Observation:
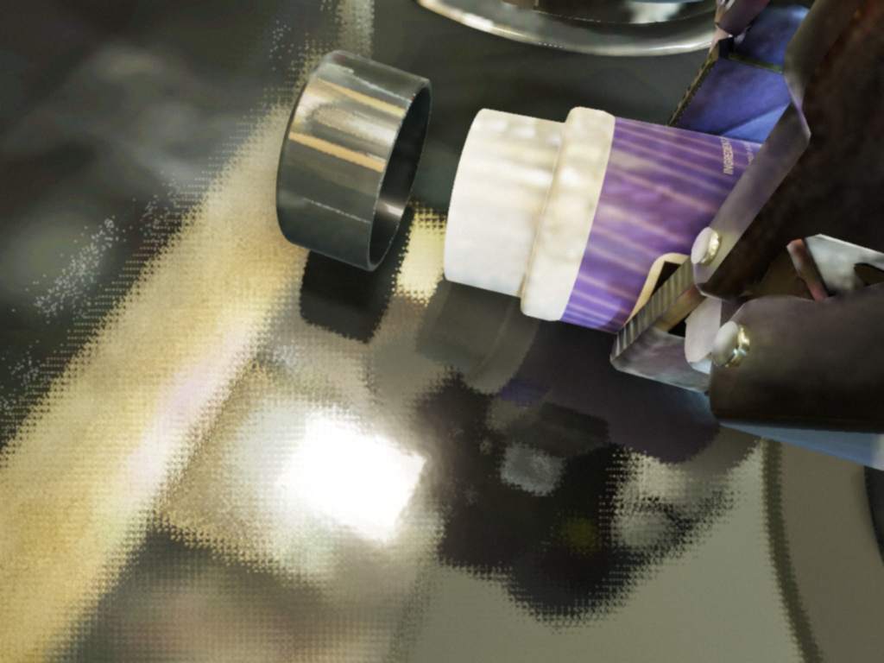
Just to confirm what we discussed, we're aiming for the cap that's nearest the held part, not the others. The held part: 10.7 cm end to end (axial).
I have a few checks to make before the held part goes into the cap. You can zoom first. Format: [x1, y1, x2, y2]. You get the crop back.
[350, 0, 780, 430]
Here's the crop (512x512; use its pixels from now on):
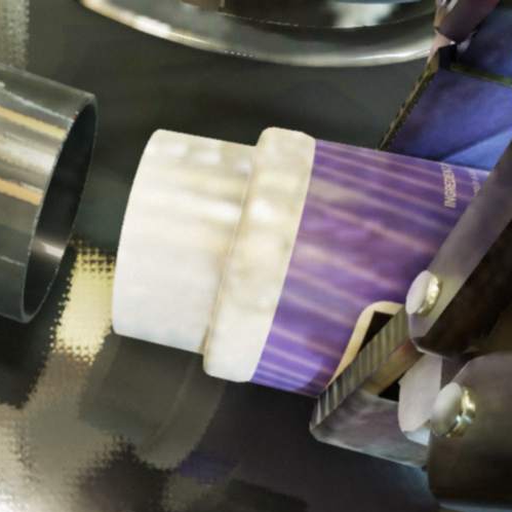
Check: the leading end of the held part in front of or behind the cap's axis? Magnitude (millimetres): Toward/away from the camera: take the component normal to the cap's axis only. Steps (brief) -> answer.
Leading end at [138, 235], cap at [60, 215]
Gap along the axis ≈ 15.6 mm
Pushed straight in, it lands at [61, 208]
Its miss has a component of 1.1 px toward the viewer
Scale that way ≈ 0.86 px/mm
Offset = 1.1 / 0.86 = 1.3 mm
Final answer: 1.3 mm in front
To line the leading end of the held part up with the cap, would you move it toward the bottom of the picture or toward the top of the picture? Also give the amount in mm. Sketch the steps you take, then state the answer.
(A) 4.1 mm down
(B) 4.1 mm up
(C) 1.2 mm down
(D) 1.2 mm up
Leading end at [138, 235], cap at [60, 215]
Gap along the axis ≈ 15.6 mm
Pushed straight in, it lands at [61, 208]
Its miss has a component of 6.4 px toward the top of the picture
Scale that way ≈ 5.34 px/mm
Offset = 6.4 / 5.34 = 1.2 mm
Final answer: C
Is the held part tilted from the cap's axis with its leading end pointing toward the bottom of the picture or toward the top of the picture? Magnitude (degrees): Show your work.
Leading end at [138, 235]
30 mm back along its center line: [294, 269]
If it were straight, that would be at [285, 287]
The difference has a component of 19.6 px toward the top of the picture
At about 5.5 px/mm, that's 19.6 / 5.5 = 3.6 mm
Its back end leans asin(3.6 / 30) = 7° that way, so its leading end points toward the bottom of the picture
Final answer: 7° down
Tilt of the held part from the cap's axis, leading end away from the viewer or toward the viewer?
away
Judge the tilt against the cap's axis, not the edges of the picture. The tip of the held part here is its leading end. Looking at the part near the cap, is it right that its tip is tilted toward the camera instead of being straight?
No
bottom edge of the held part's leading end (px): [116, 333]
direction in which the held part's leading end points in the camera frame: [-0.96, -0.25, 0.14]
